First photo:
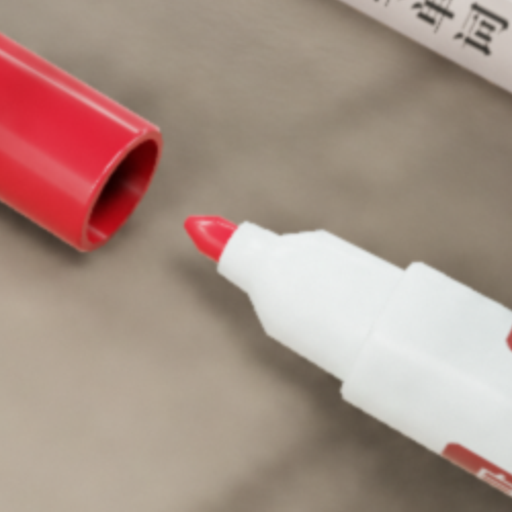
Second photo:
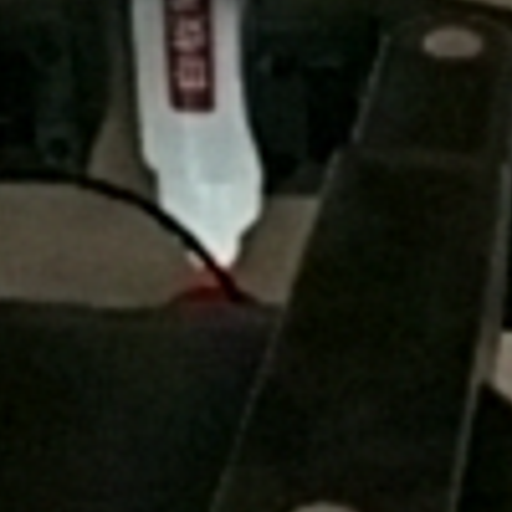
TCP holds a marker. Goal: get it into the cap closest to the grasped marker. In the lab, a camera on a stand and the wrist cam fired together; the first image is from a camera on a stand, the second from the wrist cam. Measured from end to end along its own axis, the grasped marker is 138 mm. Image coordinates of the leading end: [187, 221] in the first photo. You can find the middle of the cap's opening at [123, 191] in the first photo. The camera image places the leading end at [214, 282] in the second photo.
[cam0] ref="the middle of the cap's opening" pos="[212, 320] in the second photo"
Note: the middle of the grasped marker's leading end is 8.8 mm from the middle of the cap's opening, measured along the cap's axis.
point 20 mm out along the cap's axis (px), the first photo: [270, 282]
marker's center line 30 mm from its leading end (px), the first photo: [427, 356]
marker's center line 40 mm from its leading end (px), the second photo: [202, 48]
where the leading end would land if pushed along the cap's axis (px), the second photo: [216, 329]
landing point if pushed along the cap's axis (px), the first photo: [122, 181]
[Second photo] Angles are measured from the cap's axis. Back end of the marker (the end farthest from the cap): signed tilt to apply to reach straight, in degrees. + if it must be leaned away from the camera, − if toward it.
4°
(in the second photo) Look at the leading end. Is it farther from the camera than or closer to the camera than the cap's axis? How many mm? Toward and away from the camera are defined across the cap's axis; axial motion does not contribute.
closer, 2.1 mm
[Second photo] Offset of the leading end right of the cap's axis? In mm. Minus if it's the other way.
0.6
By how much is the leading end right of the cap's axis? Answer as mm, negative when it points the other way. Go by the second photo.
0.6
